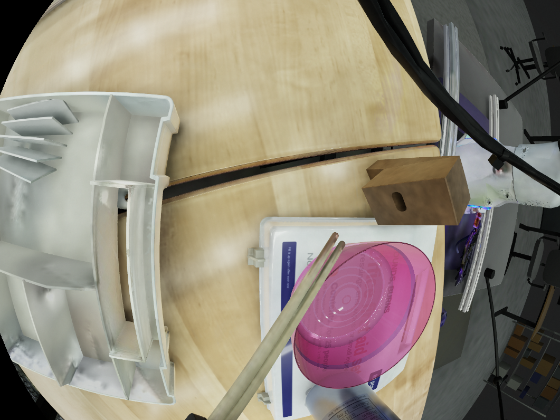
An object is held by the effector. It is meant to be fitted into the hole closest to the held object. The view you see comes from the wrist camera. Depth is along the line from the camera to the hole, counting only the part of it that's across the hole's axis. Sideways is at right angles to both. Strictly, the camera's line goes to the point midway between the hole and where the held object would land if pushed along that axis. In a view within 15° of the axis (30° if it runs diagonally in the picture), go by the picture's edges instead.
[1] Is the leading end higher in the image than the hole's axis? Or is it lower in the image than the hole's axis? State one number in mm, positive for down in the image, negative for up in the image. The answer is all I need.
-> -10.2

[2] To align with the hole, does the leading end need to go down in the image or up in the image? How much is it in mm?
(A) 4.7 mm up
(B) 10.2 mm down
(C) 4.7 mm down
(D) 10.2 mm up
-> B

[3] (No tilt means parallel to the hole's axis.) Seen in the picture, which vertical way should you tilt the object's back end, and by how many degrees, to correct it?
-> Up, 14°

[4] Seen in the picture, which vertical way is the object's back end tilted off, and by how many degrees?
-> Down, 14°
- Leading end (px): (339, 237)
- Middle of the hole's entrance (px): (399, 201)
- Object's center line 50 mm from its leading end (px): (290, 317)
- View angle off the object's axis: 60 degrees
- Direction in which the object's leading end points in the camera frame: [0.49, -0.69, 0.54]
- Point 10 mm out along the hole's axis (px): (392, 209)
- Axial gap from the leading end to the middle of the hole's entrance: 52.3 mm
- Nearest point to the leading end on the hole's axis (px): (352, 251)
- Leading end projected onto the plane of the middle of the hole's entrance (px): (388, 190)
